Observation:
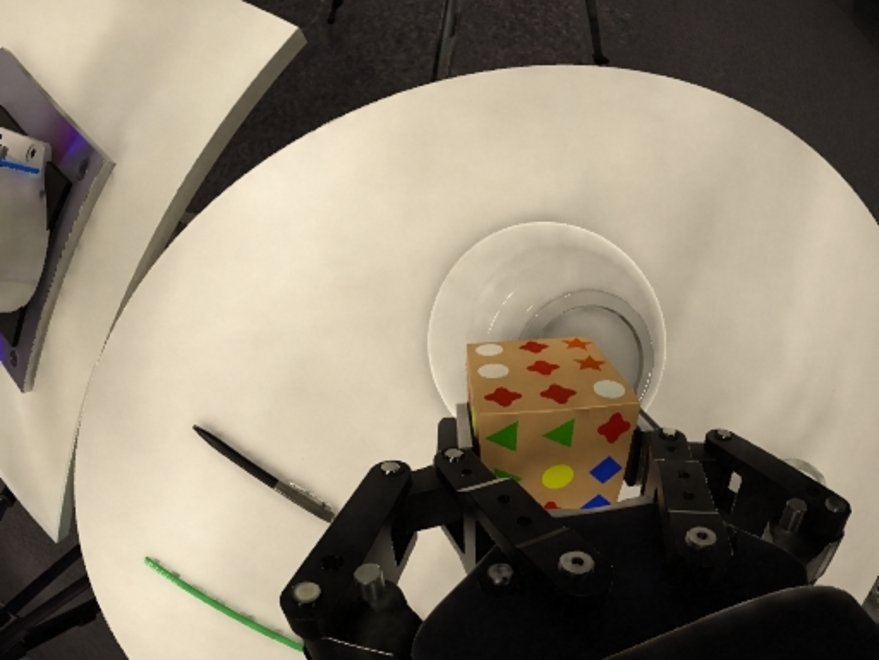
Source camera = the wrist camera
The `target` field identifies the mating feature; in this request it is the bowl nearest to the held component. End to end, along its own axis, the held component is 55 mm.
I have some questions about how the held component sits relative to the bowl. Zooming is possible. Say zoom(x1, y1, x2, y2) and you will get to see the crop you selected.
zoom(330, 150, 790, 610)
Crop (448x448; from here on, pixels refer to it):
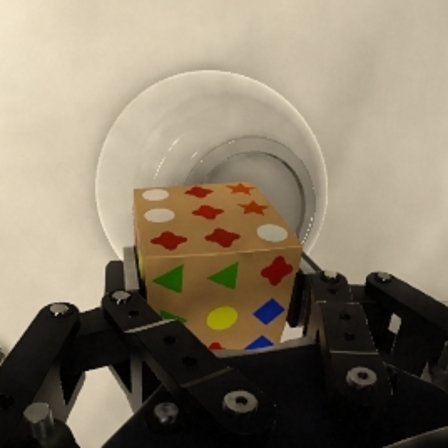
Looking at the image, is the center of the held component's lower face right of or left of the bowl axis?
Left
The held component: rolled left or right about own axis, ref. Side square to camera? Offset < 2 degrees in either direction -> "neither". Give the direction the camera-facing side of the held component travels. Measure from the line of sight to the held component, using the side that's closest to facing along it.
Right
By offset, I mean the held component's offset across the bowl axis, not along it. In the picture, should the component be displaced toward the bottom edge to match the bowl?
No
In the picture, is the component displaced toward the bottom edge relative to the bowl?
Yes
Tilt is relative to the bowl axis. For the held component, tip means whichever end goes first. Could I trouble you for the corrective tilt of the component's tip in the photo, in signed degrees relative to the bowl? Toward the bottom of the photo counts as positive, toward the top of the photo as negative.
+14.6°
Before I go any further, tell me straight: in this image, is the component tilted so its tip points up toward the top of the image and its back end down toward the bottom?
Yes
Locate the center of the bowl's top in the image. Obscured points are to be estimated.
(250, 211)
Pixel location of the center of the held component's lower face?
(192, 237)
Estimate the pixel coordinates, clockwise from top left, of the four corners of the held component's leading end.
(132, 187), (253, 180), (241, 279), (135, 288)
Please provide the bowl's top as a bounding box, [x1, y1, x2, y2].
[193, 152, 301, 267]
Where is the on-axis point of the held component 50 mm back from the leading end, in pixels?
(217, 309)
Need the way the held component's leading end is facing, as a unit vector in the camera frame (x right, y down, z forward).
[0.00, -0.38, 0.93]
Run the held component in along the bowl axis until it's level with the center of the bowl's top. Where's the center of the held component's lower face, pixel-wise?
(187, 231)
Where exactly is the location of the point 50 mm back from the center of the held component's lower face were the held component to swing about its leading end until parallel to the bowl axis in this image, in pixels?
(223, 278)
